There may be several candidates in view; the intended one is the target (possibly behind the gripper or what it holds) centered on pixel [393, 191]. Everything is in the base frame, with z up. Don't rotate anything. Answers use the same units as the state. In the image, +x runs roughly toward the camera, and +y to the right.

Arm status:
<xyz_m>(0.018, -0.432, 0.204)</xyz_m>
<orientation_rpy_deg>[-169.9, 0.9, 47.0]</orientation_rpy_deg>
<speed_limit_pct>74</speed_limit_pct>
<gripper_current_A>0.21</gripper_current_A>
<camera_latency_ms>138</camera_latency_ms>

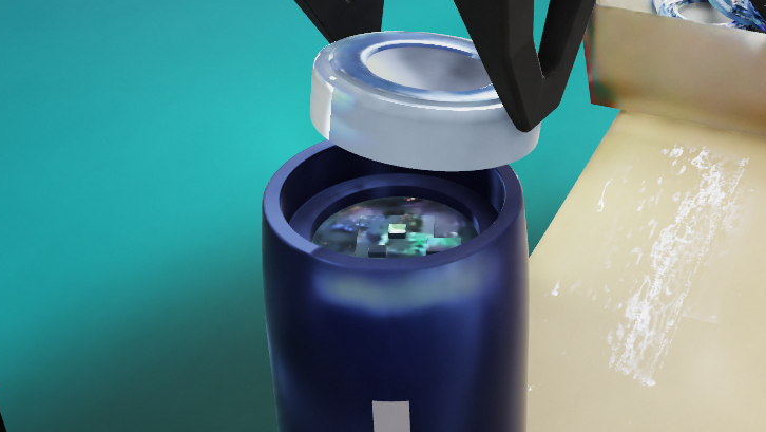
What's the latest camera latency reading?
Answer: 138 ms
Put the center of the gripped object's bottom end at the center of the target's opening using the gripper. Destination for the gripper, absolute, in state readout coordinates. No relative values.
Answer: (0.014, -0.441, 0.180)
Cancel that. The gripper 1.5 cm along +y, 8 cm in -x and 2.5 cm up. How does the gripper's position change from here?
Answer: (-0.080, 0.015, 0.025)
